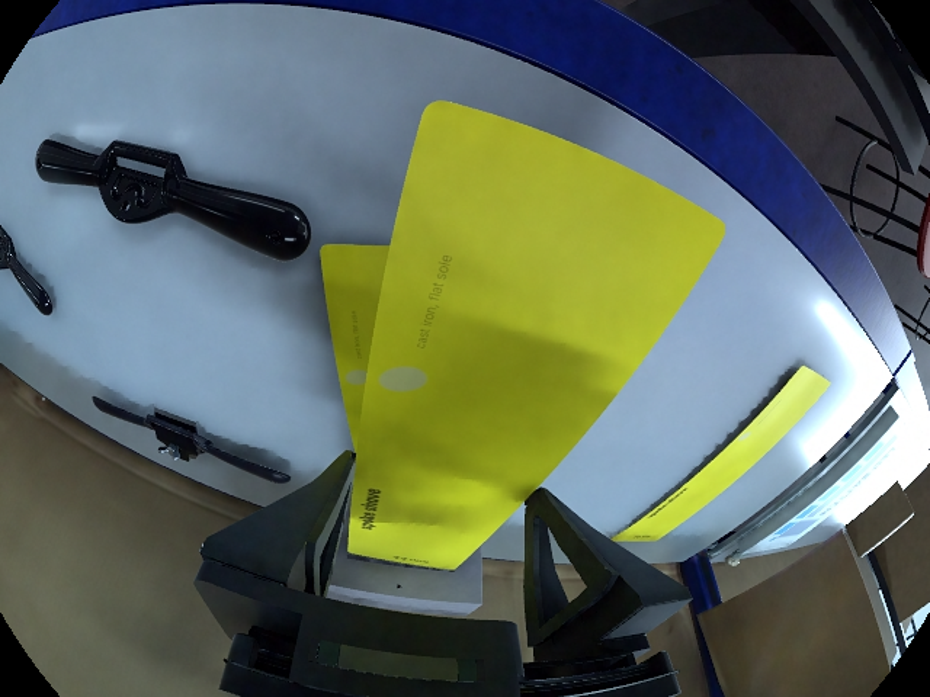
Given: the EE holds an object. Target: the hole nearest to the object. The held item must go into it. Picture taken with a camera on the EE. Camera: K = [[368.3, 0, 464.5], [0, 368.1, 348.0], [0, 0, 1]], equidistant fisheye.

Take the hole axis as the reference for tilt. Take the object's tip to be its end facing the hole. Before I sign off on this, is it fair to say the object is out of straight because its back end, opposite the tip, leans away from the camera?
No
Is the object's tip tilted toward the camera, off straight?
No.
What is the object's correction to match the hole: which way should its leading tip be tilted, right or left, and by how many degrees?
Right, 3 degrees
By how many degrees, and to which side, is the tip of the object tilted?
3° to the left
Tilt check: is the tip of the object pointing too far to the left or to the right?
left
